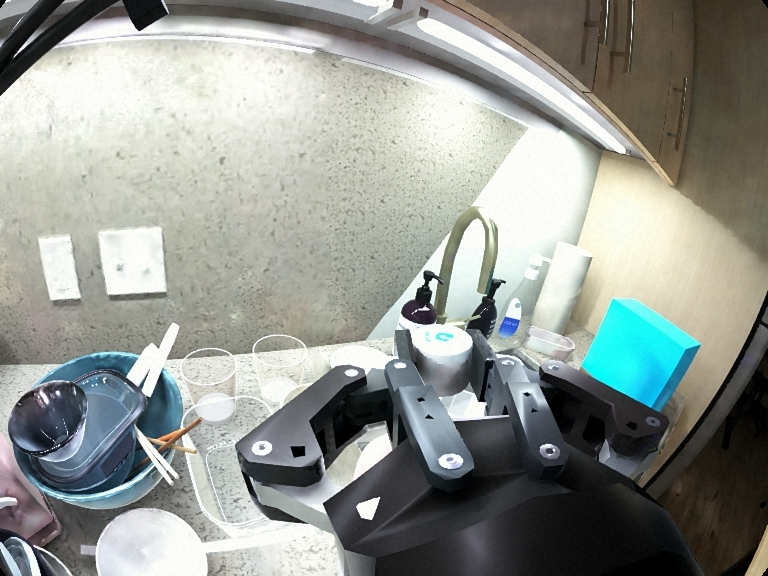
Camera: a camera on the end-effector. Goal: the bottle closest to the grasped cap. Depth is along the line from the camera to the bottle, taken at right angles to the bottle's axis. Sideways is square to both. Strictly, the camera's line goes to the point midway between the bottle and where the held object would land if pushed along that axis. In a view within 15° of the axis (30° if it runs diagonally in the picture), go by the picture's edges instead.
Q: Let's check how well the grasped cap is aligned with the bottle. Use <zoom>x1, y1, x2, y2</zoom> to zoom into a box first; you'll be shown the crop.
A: <zoom>330, 290, 500, 460</zoom>
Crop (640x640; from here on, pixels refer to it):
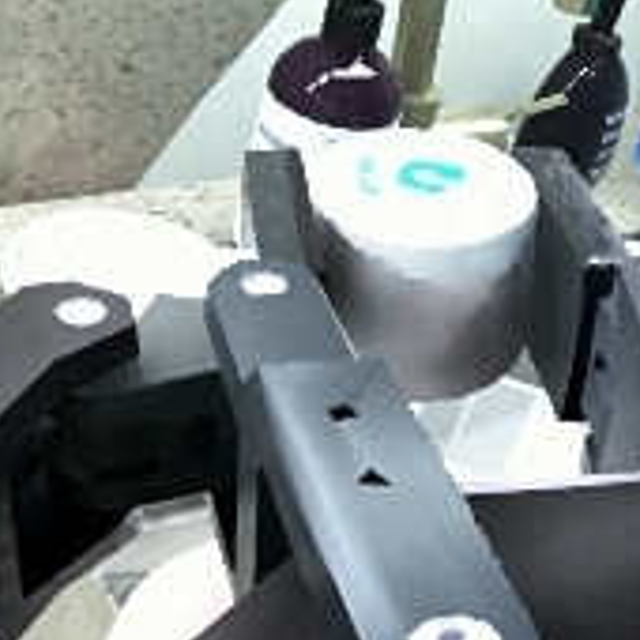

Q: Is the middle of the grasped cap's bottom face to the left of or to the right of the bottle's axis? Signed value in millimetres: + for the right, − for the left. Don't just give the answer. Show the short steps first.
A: Leading end at [405, 329], bottle at [496, 430]
Gap along the axis ≈ 14.2 mm
Pushed straight on, it lands at [379, 404]
Its miss has a component of 118.9 px to the left
Scale that way ≈ 6.94 px/mm
Offset = 118.9 / 6.94 = 17.1 mm
So: -17.1

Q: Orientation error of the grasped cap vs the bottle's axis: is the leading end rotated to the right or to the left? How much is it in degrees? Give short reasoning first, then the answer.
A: Leading end at [405, 329]
20 mm back along its center line: [420, 203]
If it were straight, that would be at [445, 208]
The difference has a component of 25.2 px to the left
At about 7.76 px/mm, that's 25.2 / 7.76 = 3.2 mm
Its top leans asin(3.2 / 20) = 9° that way, so its leading end points to the right
So: Right, 9 degrees

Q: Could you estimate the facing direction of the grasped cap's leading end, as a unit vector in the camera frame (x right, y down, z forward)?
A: [-0.02, 0.93, 0.36]

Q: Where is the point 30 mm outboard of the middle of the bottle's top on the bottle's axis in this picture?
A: [565, 264]
